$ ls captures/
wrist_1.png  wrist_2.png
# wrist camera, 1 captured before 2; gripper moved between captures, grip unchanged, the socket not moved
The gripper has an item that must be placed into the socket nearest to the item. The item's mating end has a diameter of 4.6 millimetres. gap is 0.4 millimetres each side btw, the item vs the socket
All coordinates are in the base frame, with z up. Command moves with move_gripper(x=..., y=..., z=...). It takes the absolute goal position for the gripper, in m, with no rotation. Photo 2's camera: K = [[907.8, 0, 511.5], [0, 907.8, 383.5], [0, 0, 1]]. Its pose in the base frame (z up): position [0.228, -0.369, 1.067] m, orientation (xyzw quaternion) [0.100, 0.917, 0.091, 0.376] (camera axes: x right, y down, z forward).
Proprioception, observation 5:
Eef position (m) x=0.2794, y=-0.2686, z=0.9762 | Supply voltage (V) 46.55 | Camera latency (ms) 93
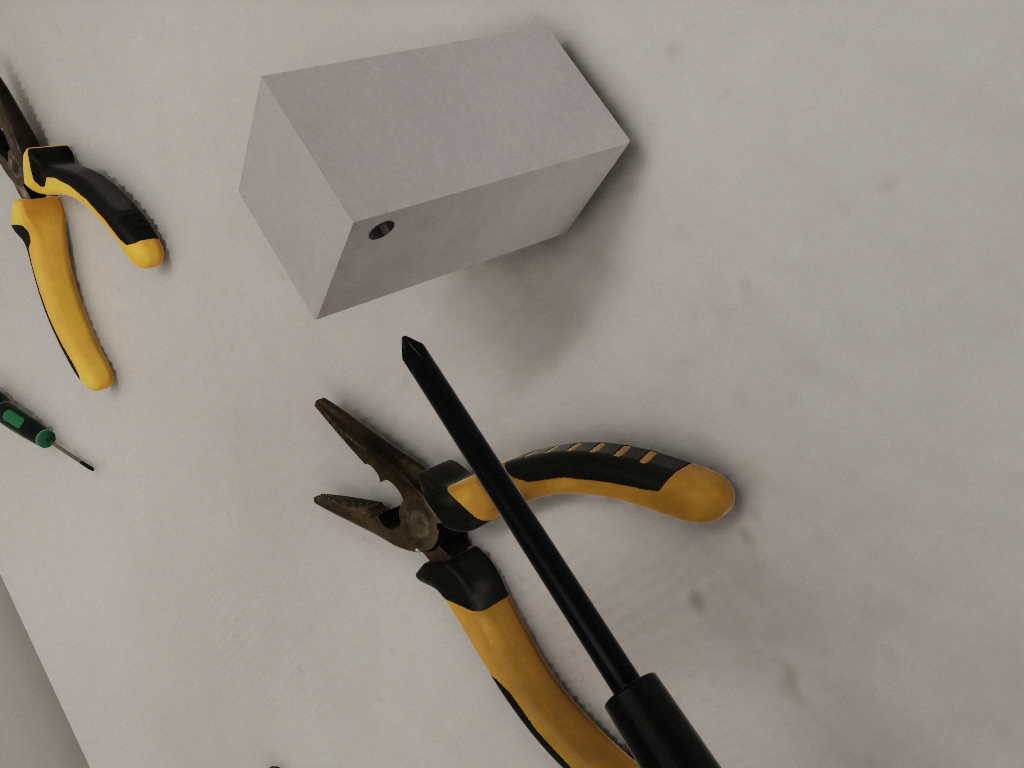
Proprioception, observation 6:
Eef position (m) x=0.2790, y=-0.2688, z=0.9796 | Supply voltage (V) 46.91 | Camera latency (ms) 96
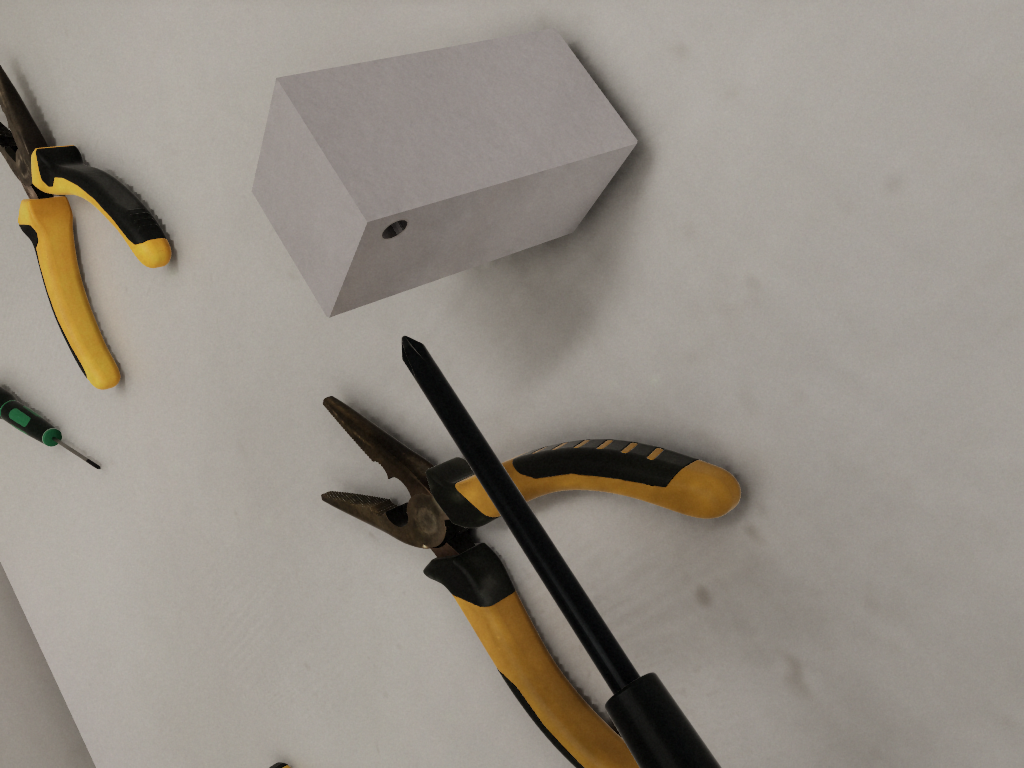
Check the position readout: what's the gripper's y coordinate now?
-0.2688 m
